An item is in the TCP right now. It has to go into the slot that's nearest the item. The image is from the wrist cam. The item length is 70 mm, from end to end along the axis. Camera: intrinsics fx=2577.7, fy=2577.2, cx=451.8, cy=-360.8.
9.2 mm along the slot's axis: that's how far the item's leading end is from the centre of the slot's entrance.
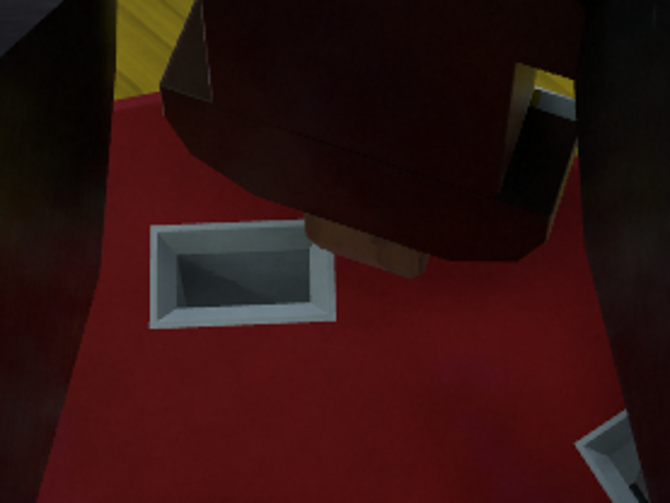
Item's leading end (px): [369, 255]
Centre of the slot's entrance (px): [242, 272]
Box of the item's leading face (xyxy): [314, 228, 424, 283]
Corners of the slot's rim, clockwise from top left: [164, 238], [319, 232], [321, 307], [164, 314]
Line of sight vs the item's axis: 19°
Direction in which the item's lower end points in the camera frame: [-0.04, 0.54, 0.84]
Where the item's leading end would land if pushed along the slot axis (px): [369, 295]
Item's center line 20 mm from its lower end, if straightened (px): [369, 156]
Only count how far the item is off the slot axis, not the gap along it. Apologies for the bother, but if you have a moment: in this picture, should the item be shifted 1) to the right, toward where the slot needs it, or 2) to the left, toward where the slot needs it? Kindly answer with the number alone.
2
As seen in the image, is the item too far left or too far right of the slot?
Too far right
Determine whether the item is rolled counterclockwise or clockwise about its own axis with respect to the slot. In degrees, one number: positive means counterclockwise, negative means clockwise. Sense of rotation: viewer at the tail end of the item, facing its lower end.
-21
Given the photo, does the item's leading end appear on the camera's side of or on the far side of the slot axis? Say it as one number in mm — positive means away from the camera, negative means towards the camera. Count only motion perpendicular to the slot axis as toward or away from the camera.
-2.6
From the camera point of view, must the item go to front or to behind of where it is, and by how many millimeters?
To behind, 2.6 mm
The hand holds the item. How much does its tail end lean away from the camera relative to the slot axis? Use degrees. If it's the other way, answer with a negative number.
1
